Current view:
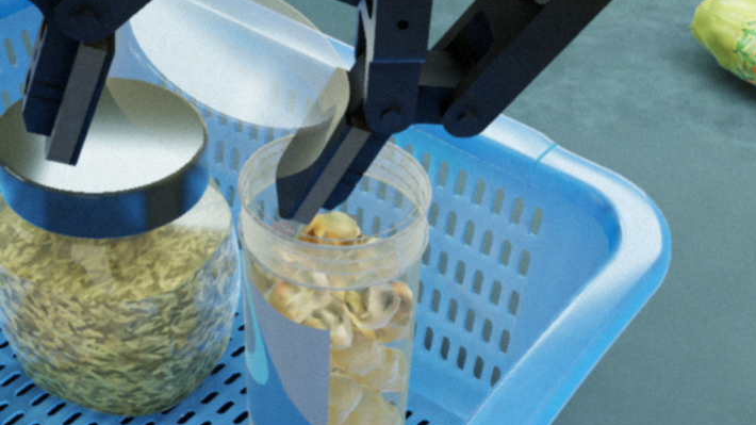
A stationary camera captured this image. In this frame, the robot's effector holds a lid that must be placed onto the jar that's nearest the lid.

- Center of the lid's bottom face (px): [219, 93]
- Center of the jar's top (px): [336, 185]
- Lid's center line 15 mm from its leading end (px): [242, 46]
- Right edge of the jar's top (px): [432, 186]
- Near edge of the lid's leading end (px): [211, 170]
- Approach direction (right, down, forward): [-0.15, 0.73, 0.67]
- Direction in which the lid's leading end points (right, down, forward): [-0.52, 0.61, 0.60]
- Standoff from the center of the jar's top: 46.6 mm
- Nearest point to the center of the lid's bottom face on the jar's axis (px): [341, 42]
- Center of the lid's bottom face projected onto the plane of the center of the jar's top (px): [226, 242]
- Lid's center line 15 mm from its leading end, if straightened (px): [216, 38]
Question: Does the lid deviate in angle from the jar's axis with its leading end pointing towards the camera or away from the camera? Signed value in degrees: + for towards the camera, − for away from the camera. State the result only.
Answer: -5.3
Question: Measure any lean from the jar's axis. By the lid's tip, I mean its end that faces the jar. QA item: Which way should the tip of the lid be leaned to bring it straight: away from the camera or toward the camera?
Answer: The tip should be leaned 5.3° toward the camera.
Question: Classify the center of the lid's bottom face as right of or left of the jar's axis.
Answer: Left
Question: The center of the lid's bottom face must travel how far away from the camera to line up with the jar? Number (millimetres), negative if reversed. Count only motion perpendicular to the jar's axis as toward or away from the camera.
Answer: 25.5
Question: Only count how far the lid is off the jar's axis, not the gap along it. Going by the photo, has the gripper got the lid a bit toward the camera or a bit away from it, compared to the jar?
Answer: A bit toward the camera, 25.5 mm.
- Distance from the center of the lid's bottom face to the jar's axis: 39.0 mm
